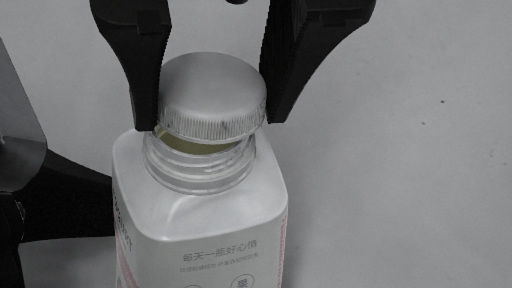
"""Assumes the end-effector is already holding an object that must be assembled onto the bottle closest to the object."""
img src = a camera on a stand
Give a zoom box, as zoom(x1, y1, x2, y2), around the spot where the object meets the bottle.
zoom(110, 30, 320, 240)
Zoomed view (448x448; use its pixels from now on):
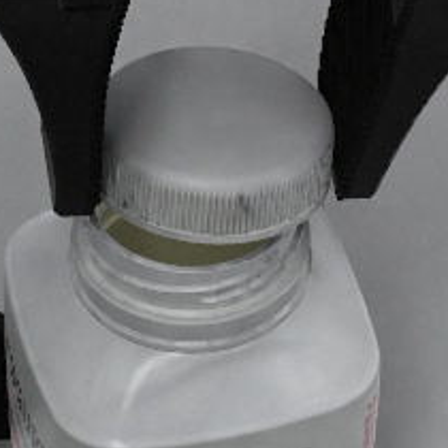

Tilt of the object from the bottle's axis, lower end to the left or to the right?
left

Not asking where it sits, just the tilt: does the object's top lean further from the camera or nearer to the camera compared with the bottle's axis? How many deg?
further, 8.6°

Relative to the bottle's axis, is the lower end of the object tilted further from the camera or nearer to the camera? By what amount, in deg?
nearer, 8.6°

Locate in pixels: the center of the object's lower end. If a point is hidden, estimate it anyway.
[208, 169]

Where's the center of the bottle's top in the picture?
[191, 192]

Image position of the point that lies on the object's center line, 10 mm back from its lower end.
[212, 119]

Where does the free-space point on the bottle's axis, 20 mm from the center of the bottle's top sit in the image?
[192, 105]

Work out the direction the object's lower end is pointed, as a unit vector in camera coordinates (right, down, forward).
[-0.08, 0.78, 0.62]

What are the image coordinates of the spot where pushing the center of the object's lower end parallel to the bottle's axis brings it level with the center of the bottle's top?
[208, 194]
